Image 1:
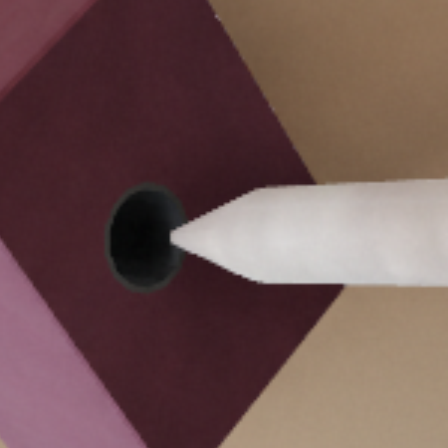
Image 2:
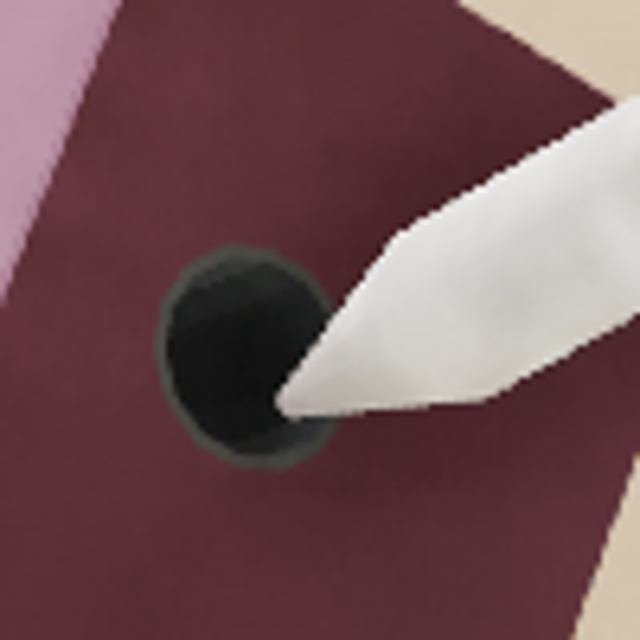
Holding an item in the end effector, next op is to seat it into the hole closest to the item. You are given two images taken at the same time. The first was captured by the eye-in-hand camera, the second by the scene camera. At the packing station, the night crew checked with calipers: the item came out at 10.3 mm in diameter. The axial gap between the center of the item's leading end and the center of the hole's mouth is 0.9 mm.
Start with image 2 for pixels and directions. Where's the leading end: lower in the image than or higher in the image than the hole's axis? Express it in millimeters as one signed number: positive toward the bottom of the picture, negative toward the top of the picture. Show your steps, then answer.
Leading end at (284, 406), hole at (254, 357)
Gap along the axis ≈ 0.9 mm
Pushed straight in, it lands at (276, 409)
Its miss has a component of 56.4 px toward the bottom of the picture
Scale that way ≈ 18.1 px/mm
Offset = 56.4 / 18.1 = 3.1 mm
Answer: 3.1
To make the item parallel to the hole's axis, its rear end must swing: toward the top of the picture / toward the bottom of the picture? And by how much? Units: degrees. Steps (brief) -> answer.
Leading end at (284, 406)
30 mm back along its center line: (590, 232)
If it were straight, that would be at (575, 298)
The difference has a component of 57.1 px toward the top of the picture
At about 18.82 px/mm, that's 57.1 / 18.82 = 3.0 mm
Its rear end leans asin(3.0 / 30) = 6° that way, so its leading end points toward the bottom of the picture
Answer: down, 6°
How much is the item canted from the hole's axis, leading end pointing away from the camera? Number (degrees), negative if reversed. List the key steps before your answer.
If it were straight, the item would be seen about 33° from end-on
It's seen about 39° from end-on
Its rear end leans 39 - 33 = 6° further from the camera, so its leading end points nearer to the camera
Answer: -6
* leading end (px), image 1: (172, 237)
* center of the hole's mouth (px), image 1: (147, 238)
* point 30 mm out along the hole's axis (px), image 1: (338, 260)
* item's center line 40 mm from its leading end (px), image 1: (411, 233)
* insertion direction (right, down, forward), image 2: [-0.54, 0.19, 0.82]
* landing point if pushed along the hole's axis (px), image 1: (167, 236)
